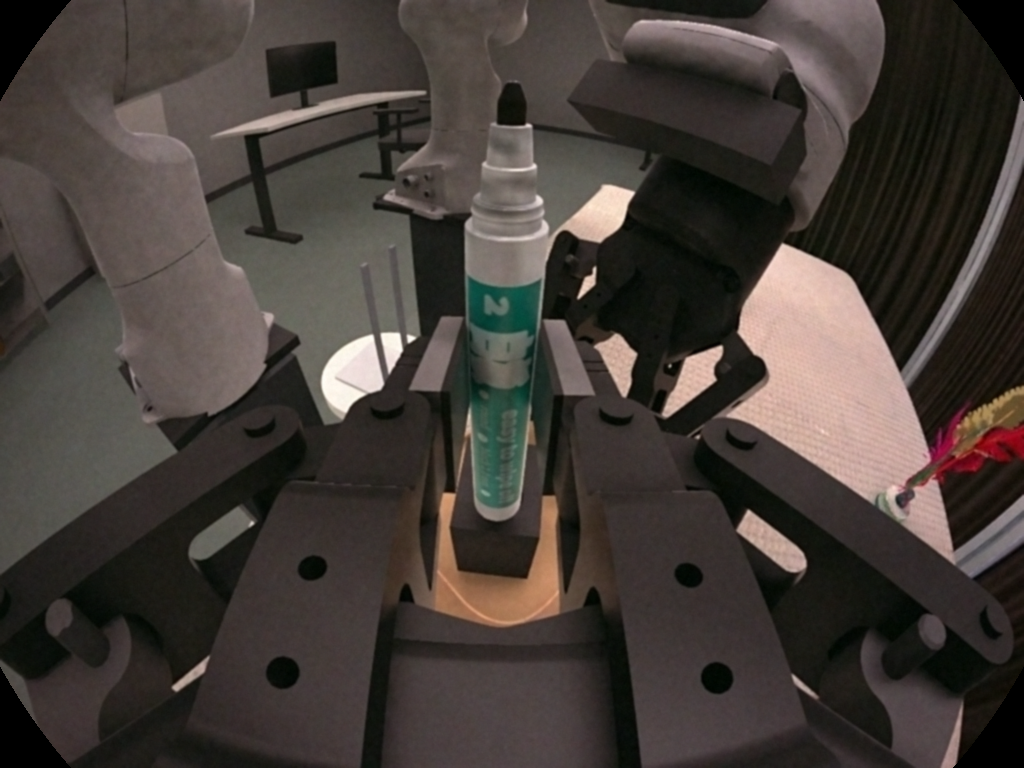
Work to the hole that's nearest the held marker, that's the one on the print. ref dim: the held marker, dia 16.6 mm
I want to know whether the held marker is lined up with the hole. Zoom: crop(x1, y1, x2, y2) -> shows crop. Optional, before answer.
crop(370, 340, 620, 590)
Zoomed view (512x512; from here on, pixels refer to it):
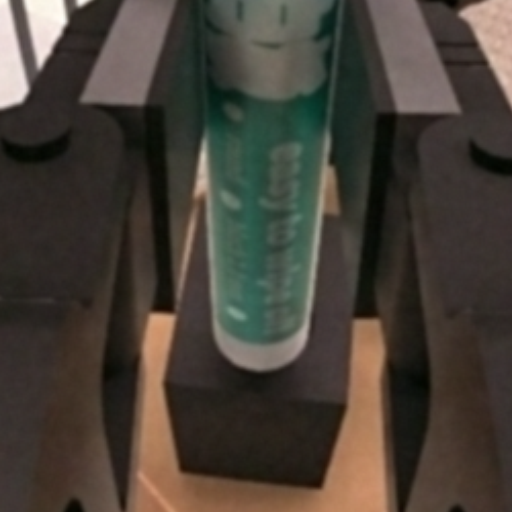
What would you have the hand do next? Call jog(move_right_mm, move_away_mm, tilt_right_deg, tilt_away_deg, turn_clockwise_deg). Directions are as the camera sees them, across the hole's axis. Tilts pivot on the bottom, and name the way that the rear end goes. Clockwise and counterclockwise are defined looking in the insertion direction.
jog(1.2, 9.4, 1, -1, 0)
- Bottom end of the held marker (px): (261, 329)
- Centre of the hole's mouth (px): (268, 318)
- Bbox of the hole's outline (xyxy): [222, 279, 314, 358]
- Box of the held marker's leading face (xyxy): [214, 290, 307, 371]
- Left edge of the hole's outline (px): (222, 314)
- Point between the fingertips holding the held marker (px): (269, 58)
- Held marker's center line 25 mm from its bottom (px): (263, 251)
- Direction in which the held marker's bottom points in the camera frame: [-0.04, 0.71, 0.70]
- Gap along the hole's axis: 12.3 mm
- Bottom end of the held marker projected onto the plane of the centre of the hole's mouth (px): (259, 359)
